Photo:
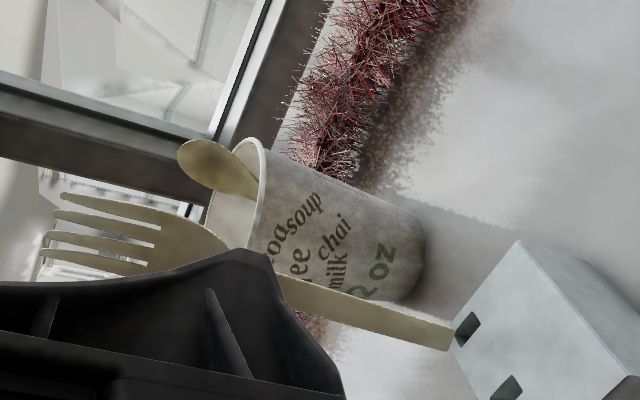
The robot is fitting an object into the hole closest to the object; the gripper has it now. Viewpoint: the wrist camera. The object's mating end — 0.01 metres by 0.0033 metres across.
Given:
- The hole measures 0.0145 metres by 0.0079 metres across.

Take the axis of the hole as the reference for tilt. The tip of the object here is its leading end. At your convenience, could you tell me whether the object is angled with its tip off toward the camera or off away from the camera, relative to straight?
Toward
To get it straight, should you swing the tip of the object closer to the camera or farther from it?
farther
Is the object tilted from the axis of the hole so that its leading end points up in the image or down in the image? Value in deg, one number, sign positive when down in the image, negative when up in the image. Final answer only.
5
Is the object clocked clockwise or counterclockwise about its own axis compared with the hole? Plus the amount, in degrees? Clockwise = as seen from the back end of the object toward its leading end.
Counterclockwise, 25°
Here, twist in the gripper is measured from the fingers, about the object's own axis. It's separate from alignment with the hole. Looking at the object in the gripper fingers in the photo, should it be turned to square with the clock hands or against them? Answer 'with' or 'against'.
with
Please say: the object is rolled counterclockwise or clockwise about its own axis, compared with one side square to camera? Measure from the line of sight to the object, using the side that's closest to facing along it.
Clockwise
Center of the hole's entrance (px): x=466, y=329
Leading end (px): x=449, y=340
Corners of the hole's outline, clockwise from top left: x=472, y=309, x=481, y=324, x=460, y=348, x=452, y=333
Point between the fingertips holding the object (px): x=240, y=272
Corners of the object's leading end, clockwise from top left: x=452, y=327, x=456, y=330, x=447, y=352, x=443, y=349
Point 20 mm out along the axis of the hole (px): x=428, y=321
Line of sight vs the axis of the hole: 47°
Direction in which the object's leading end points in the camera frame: [0.87, 0.33, 0.36]
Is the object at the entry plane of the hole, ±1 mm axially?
No
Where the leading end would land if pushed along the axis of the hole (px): x=464, y=342
